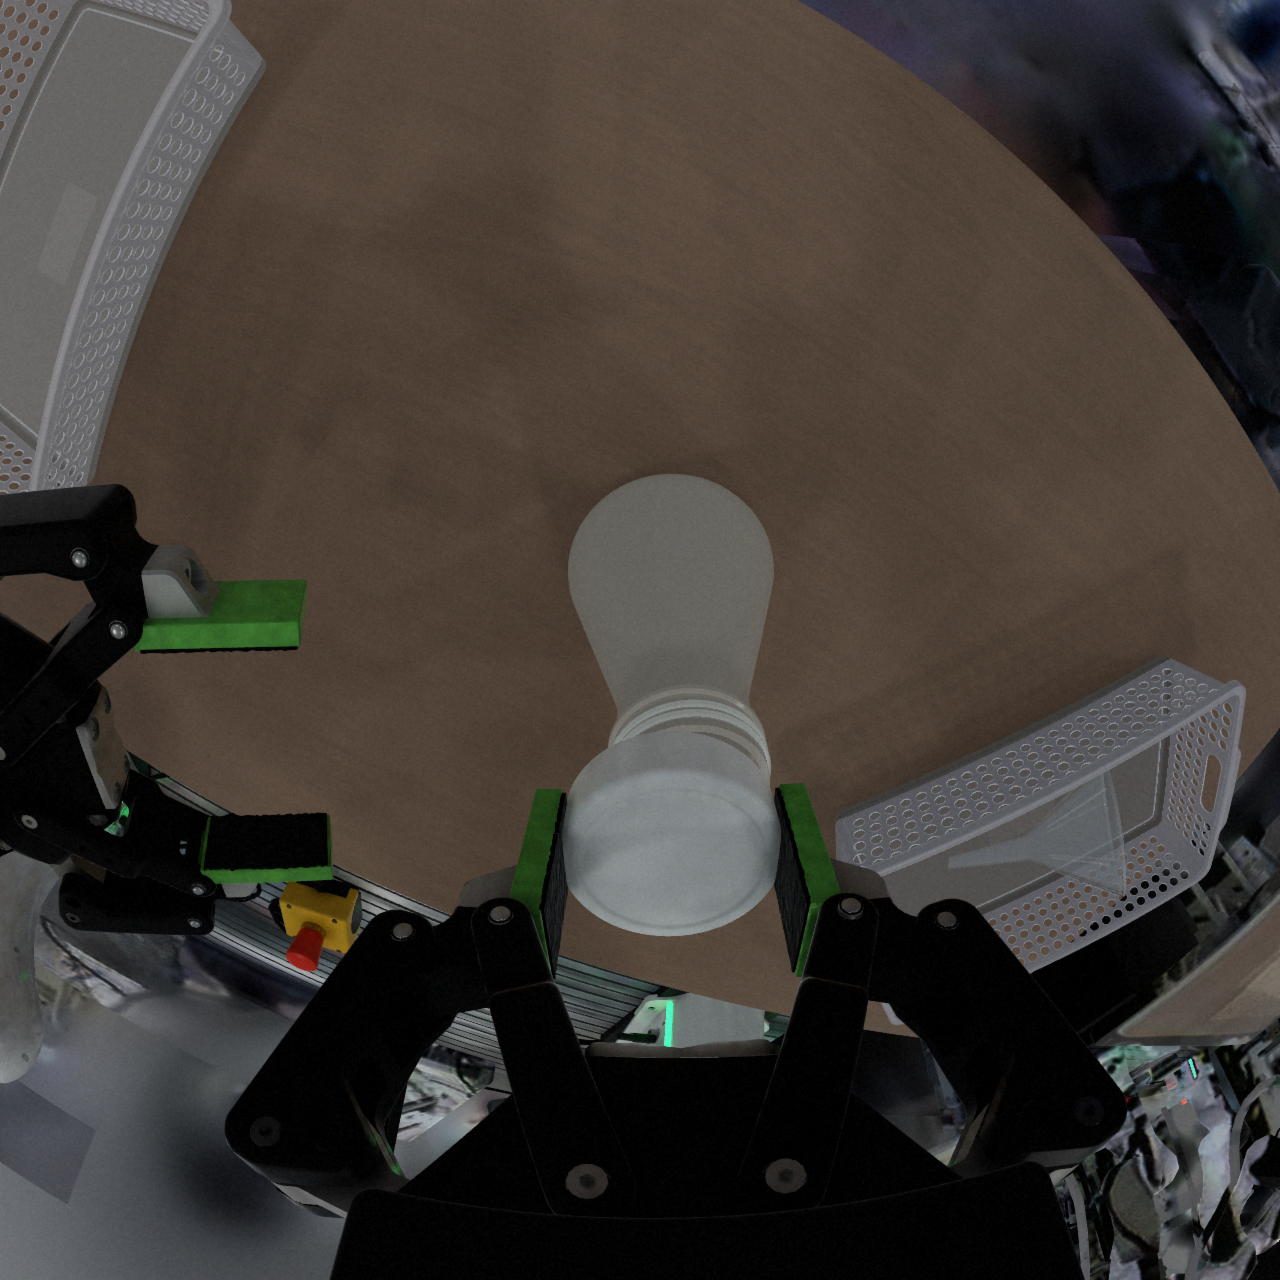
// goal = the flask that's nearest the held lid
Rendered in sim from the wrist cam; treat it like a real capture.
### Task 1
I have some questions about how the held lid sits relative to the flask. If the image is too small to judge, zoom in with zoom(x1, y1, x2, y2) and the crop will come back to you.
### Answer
zoom(480, 590, 900, 1010)
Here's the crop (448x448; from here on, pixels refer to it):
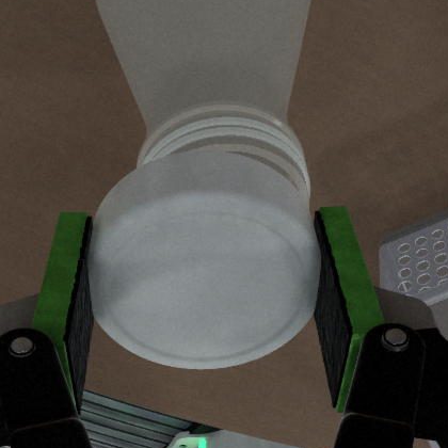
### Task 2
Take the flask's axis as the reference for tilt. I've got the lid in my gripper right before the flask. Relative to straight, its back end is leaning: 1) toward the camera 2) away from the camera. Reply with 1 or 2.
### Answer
1
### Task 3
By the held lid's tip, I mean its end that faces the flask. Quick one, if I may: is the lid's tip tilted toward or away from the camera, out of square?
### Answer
Away
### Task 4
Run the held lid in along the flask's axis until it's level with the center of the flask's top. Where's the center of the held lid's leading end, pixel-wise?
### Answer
(201, 204)
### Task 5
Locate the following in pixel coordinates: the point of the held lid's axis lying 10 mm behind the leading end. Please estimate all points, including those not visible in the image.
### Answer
(203, 269)
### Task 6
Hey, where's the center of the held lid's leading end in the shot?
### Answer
(202, 243)
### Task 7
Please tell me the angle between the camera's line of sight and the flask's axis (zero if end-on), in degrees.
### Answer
42
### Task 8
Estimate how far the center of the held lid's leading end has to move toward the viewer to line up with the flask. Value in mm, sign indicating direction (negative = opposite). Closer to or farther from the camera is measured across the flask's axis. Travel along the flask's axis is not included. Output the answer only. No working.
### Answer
-4
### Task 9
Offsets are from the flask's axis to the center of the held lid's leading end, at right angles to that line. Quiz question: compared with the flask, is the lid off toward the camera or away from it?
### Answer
Toward it
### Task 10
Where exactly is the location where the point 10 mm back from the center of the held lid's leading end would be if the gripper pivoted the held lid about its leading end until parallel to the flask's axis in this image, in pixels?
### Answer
(203, 272)
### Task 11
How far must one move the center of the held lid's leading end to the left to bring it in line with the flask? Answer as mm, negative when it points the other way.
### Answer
-6
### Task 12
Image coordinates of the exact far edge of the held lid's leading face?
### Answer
(208, 321)
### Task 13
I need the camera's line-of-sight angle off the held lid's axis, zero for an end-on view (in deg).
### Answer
38
